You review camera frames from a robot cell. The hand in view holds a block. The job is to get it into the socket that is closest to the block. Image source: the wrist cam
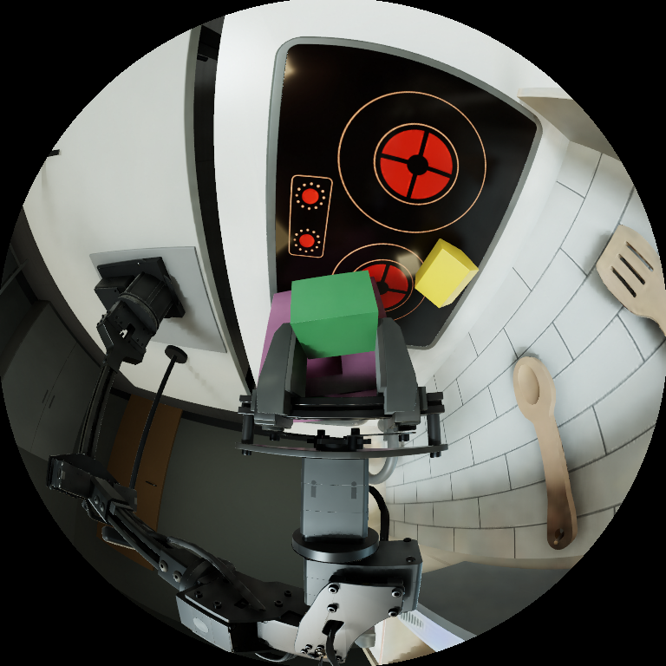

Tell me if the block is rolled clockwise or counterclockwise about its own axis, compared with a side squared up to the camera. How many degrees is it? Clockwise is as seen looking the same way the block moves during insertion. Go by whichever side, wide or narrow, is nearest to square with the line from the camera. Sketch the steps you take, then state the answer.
Across its leading end, its midline runs from [307, 339] to [372, 331]
Square to the camera, that would run from [307, 341] to [371, 329]
So it's rolled about 4° clockwise
Answer: clockwise, 4 deg

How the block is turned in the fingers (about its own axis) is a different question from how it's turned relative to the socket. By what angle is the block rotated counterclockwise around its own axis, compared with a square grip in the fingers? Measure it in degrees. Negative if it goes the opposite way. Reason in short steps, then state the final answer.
Across its leading end, its midline runs from [307, 339] to [372, 331]
Square in the fingers, that would run from [307, 337] to [372, 334]
So it's rolled about 6° counterclockwise
Answer: 6

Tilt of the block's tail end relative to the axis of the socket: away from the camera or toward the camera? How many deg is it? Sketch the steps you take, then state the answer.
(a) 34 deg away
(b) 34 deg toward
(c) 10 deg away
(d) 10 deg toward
Leading end at [339, 335]
30 mm back along its center line: [333, 303]
If it were straight, that would be at [330, 296]
The difference has a component of 6.9 px toward the camera
At about 1.33 px/mm, that's 6.9 / 1.33 = 5.2 mm
Its tail end leans asin(5.2 / 30) = 10° that way, so its leading end points away from the camera
Answer: d
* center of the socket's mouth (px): [308, 358]
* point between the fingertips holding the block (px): [338, 330]
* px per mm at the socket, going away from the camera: 1.2
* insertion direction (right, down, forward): [0.17, 0.65, 0.74]
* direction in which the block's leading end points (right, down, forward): [0.13, 0.52, 0.84]
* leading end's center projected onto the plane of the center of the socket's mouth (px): [343, 351]
